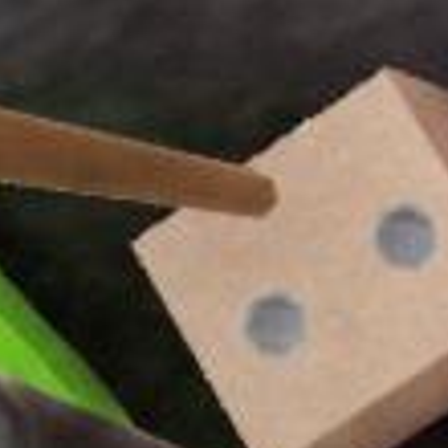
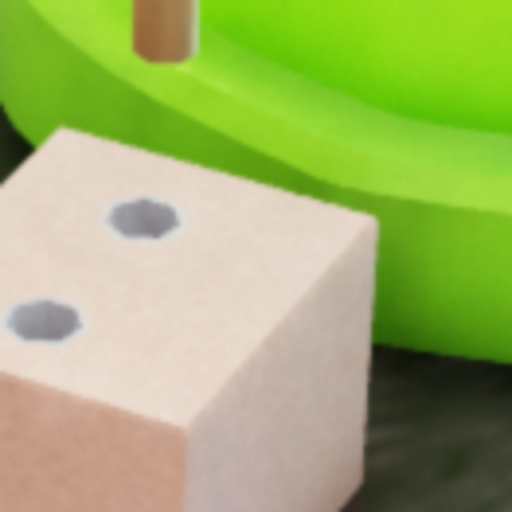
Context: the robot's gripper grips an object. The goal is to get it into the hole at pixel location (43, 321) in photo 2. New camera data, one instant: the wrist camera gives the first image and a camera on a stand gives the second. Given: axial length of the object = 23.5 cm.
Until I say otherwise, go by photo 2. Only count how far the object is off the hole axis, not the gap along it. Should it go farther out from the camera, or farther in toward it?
Farther in toward the camera, 2 mm.

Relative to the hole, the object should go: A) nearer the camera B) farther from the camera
A

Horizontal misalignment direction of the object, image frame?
right
